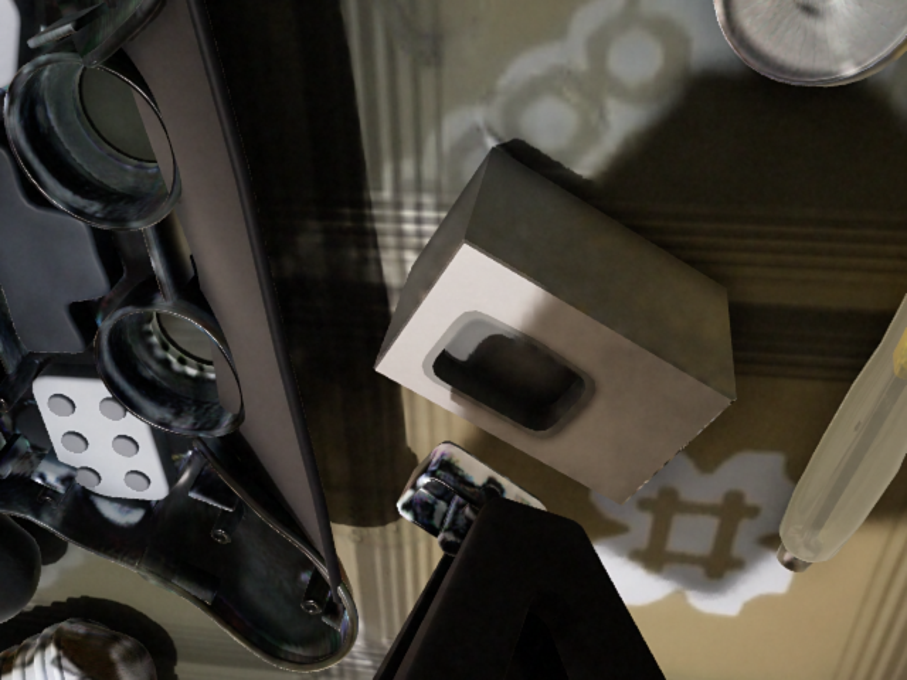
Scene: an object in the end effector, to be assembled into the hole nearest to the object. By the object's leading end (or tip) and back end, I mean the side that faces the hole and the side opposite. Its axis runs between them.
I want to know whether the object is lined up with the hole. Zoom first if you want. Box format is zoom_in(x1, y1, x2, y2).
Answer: zoom_in(300, 190, 700, 590)
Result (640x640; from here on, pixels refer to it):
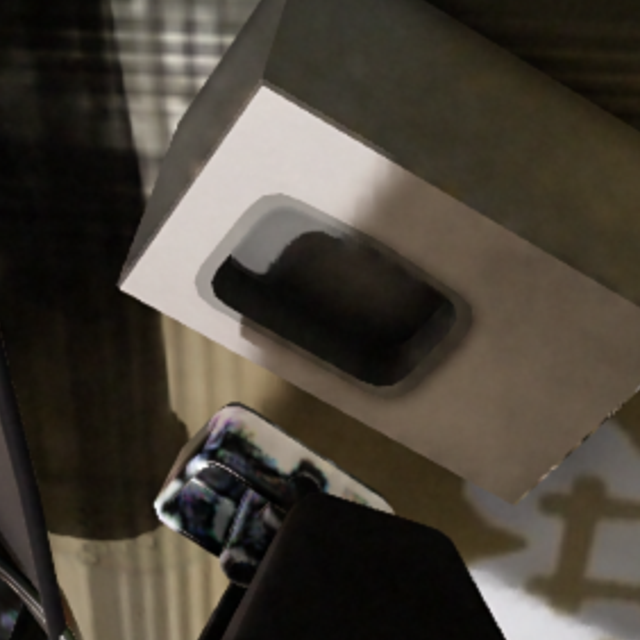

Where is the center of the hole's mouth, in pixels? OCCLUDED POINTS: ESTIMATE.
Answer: (335, 298)

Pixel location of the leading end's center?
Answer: (288, 482)

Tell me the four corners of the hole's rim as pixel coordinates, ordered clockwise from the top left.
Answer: (275, 191), (473, 305), (389, 396), (200, 291)

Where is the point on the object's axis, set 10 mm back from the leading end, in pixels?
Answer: (257, 562)

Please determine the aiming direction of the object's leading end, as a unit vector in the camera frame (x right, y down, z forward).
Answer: [0.28, -0.56, 0.78]

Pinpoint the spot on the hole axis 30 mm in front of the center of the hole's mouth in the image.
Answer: (289, 527)

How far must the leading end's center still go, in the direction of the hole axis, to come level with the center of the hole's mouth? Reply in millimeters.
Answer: 18.5 mm

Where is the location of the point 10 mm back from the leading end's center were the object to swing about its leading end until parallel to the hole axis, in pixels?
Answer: (270, 566)

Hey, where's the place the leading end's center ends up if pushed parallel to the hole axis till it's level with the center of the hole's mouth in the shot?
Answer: (315, 349)

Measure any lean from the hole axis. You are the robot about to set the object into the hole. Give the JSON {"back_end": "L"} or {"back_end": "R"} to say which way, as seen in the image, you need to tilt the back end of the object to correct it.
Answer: {"back_end": "R"}

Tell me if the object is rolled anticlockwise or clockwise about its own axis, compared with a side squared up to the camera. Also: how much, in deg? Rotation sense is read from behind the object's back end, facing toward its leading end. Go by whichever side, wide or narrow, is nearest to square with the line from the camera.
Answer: Clockwise, 17 degrees

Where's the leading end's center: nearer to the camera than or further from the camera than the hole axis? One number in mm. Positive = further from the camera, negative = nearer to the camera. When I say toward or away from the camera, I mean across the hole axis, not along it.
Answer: +6.8
